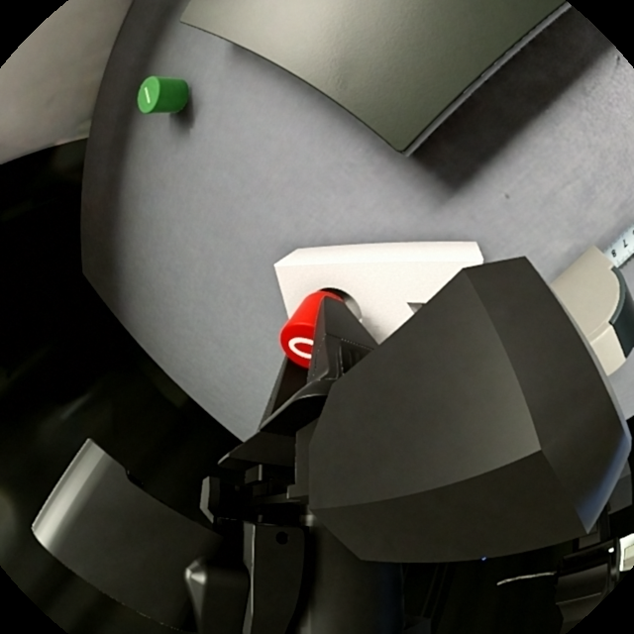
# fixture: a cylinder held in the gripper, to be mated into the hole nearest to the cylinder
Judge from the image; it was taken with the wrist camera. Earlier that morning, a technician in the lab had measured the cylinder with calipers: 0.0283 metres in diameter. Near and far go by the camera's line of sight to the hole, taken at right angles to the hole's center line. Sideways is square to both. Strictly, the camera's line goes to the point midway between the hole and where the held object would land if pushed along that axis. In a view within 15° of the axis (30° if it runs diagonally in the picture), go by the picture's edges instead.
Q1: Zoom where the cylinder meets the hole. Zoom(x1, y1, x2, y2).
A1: zoom(290, 240, 400, 350)
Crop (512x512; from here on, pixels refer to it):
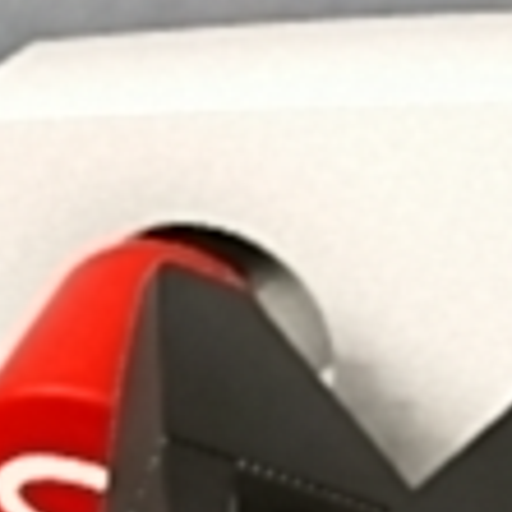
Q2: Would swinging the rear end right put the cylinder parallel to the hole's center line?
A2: no
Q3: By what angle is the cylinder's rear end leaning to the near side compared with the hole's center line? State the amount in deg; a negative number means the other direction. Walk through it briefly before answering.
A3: If it were straight, the cylinder would be seen about 39° from end-on
It's seen about 40° from end-on
Its rear end leans 40 - 39 = 1° to the far side, so its leading end points to the near side
So: -1
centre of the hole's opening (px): (205, 342)
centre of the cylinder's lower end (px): (166, 344)
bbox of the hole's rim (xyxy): [84, 221, 334, 454]
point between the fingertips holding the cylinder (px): (123, 381)
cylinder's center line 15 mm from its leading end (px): (123, 424)
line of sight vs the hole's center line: 37°
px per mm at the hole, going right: 8.4
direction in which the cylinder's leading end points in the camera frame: [0.33, -0.57, 0.75]
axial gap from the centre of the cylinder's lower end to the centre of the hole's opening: 6.8 mm
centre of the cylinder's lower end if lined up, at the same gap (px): (184, 372)
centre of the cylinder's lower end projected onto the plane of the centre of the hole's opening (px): (188, 316)
